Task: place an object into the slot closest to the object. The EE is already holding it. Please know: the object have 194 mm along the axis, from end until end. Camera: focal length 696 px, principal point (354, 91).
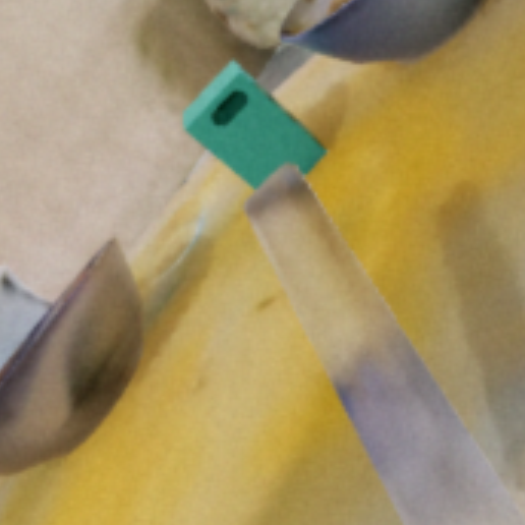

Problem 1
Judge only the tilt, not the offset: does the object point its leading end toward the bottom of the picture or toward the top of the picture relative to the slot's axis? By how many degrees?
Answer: 21 degrees up

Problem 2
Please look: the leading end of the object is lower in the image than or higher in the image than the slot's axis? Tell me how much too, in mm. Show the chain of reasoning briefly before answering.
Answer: Leading end at (270, 189), slot at (229, 108)
Gap along the axis ≈ 156.6 mm
Pushed straight in, it lands at (227, 86)
Its miss has a component of 22.6 px toward the top of the picture
Scale that way ≈ 2.08 px/mm
Offset = 22.6 / 2.08 = 10.9 mm
So: 10.9 mm higher

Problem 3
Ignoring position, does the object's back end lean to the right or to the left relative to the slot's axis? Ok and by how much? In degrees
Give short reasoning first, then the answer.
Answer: Leading end at (270, 189)
50 mm back along its center line: (356, 338)
If it were straight, that would be at (305, 271)
The difference has a component of 55.5 px to the right
At about 5.03 px/mm, that's 55.5 / 5.03 = 11.0 mm
Its back end leans asin(11.0 / 50) = 13° that way, so its leading end points to the left
So: 13 degrees right
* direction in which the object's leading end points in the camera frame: [-0.44, -0.50, 0.75]
